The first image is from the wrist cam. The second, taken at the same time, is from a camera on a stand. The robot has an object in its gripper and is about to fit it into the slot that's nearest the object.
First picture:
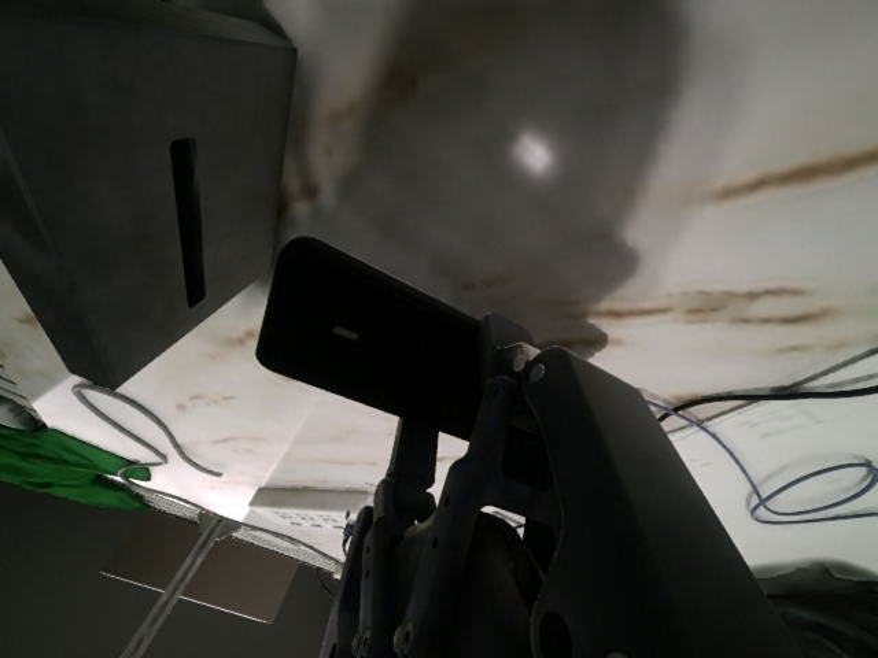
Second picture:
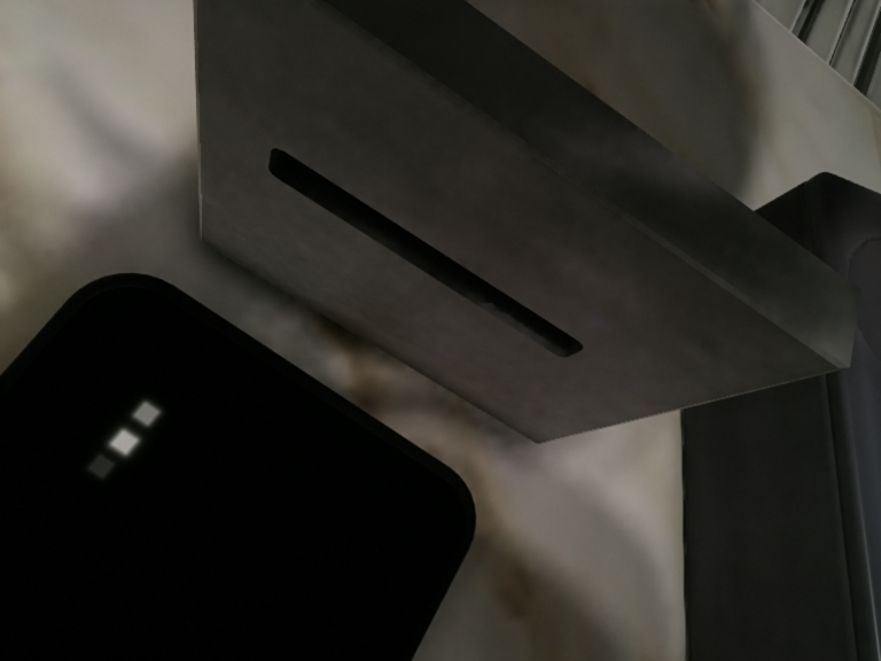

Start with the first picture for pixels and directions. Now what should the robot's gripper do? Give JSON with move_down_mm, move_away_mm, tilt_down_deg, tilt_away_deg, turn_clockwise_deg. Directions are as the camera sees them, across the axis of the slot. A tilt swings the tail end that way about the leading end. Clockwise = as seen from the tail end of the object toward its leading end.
{"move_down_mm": -10.1, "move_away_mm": -0.4, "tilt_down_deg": 3, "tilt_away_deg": -7, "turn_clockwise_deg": -3}
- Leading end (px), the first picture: (268, 305)
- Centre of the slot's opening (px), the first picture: (191, 238)
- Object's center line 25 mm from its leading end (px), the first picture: (329, 330)
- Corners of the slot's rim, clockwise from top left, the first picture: (169, 141), (196, 136), (205, 297), (188, 310)
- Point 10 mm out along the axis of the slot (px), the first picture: (217, 251)
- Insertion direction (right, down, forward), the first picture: [-0.87, -0.46, -0.17]
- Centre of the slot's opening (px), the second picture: (429, 260)
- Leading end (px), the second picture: (316, 382)
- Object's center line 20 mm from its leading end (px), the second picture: (243, 490)
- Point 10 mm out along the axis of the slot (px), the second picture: (408, 298)
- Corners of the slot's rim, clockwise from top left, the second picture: (272, 143), (588, 347), (562, 359), (267, 172)
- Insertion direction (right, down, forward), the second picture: [0.42, -0.80, 0.43]
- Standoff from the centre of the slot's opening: 35.7 mm
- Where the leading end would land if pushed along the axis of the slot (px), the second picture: (411, 225)
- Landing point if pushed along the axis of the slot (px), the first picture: (177, 260)
